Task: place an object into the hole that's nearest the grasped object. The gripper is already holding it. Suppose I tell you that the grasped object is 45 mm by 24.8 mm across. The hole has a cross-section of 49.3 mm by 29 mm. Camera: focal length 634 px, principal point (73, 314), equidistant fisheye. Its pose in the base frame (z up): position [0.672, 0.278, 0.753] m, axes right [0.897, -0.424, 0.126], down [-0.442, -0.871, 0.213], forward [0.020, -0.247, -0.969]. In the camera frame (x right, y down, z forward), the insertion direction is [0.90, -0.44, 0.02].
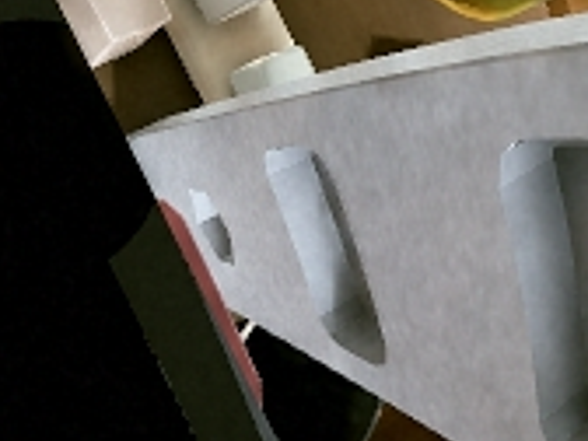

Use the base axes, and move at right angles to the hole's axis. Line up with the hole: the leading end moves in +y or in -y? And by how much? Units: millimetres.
-y, 6 mm

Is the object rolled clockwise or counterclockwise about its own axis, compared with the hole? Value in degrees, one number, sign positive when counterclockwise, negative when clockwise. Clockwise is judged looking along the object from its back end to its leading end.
+5

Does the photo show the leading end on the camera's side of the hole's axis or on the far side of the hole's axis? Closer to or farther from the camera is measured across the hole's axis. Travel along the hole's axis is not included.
camera's side

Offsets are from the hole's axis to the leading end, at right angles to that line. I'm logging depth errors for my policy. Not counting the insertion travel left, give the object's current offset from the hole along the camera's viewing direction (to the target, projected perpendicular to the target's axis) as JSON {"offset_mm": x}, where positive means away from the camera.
{"offset_mm": -11}

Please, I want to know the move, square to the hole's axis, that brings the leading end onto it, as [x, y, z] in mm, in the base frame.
[0.0, -6.4, -9.0]

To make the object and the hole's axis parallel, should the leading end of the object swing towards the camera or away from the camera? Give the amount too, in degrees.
away, 1°

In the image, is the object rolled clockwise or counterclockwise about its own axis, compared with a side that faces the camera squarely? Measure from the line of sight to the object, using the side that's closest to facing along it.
clockwise

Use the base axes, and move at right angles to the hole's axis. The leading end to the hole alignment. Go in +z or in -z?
-z

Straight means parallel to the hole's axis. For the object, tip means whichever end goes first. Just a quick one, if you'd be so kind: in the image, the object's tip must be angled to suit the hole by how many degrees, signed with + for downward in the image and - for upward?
+2°

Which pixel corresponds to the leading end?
(213, 297)

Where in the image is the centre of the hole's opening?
(325, 256)

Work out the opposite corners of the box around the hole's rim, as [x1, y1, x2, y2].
[264, 146, 386, 366]

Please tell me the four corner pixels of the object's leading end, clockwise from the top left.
(153, 200), (179, 196), (275, 403), (238, 377)

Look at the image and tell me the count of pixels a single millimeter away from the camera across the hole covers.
1.9

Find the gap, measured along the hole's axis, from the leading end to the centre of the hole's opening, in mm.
29 mm

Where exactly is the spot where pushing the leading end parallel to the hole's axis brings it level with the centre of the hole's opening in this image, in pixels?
(337, 233)
